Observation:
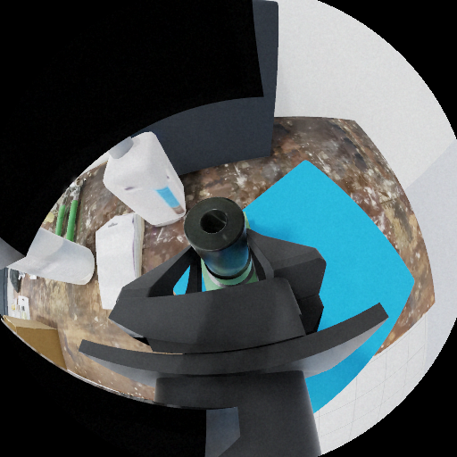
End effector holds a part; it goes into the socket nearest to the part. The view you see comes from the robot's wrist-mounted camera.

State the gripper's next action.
Swing the part's top 2° right and 10° toward the bottom of the picture, pivoting on its lower end. Shift the part 0.001 m left and 0.002 m toward the top of the picture. Then slide it straight in.
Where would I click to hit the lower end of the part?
(230, 263)
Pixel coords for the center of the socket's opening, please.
(230, 263)
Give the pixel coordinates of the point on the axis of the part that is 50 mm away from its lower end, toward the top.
(221, 242)
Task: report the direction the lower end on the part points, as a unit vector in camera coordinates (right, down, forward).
[0.13, 0.51, 0.85]
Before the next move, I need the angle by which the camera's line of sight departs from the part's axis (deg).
20°
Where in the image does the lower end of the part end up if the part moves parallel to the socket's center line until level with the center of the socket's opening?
(231, 265)
